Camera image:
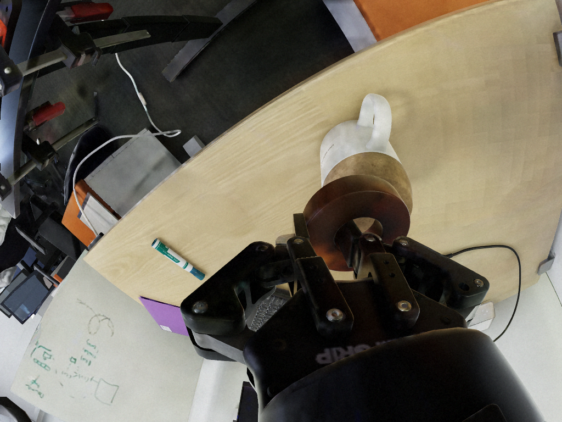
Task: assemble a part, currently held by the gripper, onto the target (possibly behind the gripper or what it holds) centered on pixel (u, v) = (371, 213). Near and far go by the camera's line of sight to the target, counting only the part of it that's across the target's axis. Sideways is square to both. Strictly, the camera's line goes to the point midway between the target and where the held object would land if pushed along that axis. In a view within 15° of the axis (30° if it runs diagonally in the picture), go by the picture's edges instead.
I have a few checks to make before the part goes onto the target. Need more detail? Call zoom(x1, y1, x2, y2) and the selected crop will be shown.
zoom(250, 90, 480, 320)
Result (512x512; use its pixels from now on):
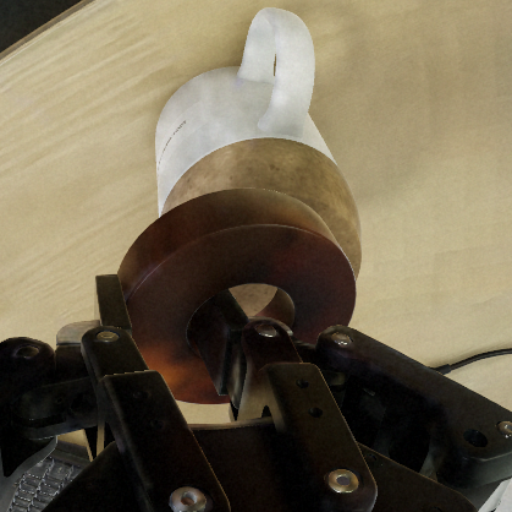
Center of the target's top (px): [269, 275]
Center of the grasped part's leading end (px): [228, 287]
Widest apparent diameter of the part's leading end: 229 px
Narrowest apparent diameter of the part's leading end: 170 px
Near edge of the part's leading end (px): [204, 192]
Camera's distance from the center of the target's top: 21.9 cm
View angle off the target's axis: 42°
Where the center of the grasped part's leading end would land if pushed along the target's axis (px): [220, 235]
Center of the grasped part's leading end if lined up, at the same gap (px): [281, 327]

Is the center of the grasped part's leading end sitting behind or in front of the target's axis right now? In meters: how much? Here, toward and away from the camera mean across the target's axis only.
In front, 0.0237 m

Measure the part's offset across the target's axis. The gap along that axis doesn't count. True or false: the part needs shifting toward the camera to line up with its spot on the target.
False
